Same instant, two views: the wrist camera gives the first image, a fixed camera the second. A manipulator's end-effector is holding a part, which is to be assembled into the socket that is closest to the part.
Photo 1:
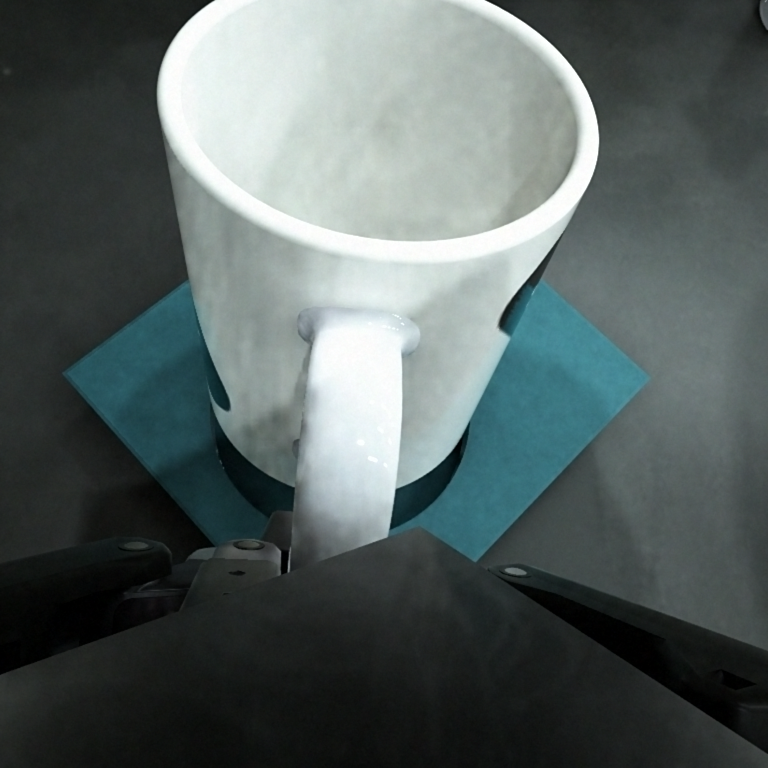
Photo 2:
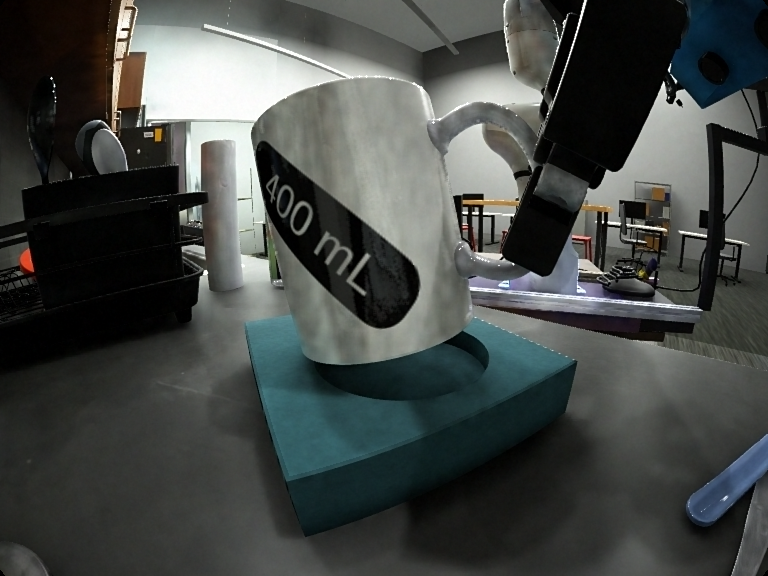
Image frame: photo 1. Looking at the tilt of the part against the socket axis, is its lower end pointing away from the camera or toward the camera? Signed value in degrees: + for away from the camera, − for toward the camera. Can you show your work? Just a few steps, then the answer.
If it were straight, the part would be seen about 21° from end-on
It's seen about 33° from end-on
Its top leans 33 - 21 = 12° away from the camera, so its lower end points toward the camera
=> -12
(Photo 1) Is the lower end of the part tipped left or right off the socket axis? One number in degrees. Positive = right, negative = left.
-1
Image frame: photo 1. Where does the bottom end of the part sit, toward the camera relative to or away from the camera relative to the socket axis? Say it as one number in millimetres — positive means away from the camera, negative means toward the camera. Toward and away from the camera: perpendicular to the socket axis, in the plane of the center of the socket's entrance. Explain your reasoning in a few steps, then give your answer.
Photo 1: lower end at [343, 375], socket at [342, 407]
Photo 2: lower end at [387, 329], socket at [401, 351]
Let g be the gap along the axis, d the offset away from photo 1's camera, and s the offset to the right in photo 1
s ≈ -0.5 mm
In photo 1 it looks 10.3 mm out along the axis: 0.31 g + 0.95 d = 10.3
In photo 2 it looks 11.1 mm out along the axis: 0.9 g + 0.14 d + 0.41 s = 11.1
Solving: g = 11.5 mm, d = 7.1 mm
=> 7.1
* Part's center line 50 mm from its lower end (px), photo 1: [358, 272]
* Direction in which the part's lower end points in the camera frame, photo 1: [-0.12, 0.53, 0.84]
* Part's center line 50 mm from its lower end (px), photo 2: [364, 227]
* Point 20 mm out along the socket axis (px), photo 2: [401, 313]
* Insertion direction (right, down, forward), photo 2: [0.03, 0.97, 0.25]
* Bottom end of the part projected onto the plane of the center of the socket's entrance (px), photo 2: [387, 350]
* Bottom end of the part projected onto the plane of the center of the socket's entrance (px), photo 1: [342, 387]
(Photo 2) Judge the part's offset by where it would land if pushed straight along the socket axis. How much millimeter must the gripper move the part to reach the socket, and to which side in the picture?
6.8 mm to the right
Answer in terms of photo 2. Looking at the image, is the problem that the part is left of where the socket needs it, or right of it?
It's left of it.
